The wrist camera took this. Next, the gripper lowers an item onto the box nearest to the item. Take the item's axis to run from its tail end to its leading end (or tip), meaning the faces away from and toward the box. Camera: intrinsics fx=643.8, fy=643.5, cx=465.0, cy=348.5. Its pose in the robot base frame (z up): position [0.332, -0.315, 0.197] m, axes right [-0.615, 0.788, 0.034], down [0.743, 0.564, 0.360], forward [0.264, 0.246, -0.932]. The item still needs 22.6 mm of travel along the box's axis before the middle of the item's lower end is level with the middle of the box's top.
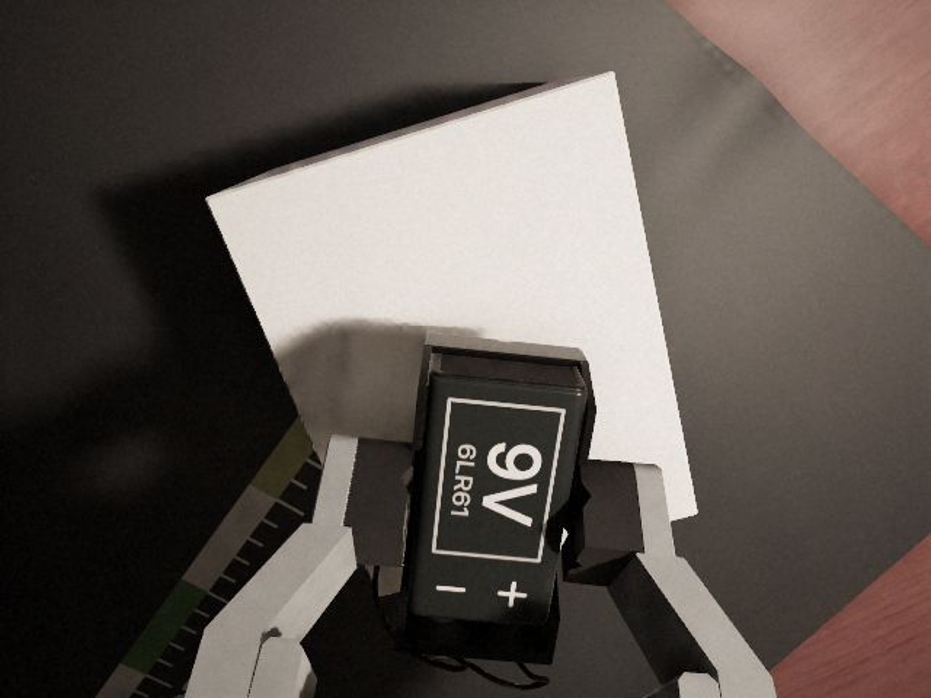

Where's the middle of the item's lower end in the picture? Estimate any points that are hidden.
x=486, y=471

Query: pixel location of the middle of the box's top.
x=478, y=374

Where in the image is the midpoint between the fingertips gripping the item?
x=492, y=457

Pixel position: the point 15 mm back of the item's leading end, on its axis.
x=489, y=512

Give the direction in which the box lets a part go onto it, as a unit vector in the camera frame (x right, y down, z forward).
[-0.03, -0.36, 0.93]

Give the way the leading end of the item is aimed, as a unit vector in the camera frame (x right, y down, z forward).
[0.00, -0.30, 0.95]

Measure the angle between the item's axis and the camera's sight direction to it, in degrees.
28.3

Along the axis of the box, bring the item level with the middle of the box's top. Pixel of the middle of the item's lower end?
x=480, y=418

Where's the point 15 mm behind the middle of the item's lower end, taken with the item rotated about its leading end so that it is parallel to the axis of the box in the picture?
x=492, y=516

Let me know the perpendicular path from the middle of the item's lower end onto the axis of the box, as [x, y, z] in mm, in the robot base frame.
[-8.4, -7.3, 0.0]

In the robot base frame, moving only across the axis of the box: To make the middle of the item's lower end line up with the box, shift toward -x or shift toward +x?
-x

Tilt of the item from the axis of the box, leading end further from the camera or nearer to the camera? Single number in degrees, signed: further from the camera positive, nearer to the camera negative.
3.8

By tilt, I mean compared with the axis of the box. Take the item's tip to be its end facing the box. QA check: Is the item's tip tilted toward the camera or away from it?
The tip is tilted 3.8° away from the camera.

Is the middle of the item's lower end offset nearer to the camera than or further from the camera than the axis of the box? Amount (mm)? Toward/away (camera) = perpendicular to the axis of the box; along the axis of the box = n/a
11.1 mm further

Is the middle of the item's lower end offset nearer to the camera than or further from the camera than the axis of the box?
further

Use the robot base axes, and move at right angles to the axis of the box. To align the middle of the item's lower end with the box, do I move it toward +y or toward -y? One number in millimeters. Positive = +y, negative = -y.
-7.3

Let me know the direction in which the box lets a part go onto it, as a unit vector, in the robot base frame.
[0.00, 0.00, -1.00]
